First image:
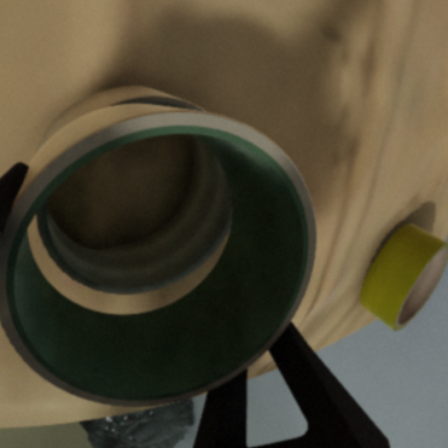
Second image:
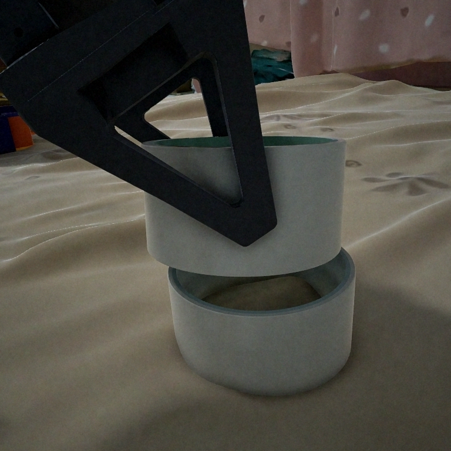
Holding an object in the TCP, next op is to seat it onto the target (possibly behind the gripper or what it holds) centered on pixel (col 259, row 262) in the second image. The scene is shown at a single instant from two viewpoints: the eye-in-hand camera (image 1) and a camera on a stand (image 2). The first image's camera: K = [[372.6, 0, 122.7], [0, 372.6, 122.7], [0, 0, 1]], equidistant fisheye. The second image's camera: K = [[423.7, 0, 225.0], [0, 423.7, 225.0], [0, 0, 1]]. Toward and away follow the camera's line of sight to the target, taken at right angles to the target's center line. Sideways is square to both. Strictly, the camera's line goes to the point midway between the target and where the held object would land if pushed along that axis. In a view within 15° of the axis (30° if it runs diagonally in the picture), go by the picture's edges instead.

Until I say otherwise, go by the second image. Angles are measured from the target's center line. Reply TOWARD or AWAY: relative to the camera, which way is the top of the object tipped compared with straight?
AWAY
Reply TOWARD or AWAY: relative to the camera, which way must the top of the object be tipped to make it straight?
TOWARD
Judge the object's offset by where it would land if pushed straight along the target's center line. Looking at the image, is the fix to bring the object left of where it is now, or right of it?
The fix is to bring it right.
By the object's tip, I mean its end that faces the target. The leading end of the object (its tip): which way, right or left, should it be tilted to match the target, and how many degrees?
Right, 2°
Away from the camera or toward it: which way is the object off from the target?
away
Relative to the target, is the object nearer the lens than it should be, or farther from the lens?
Farther
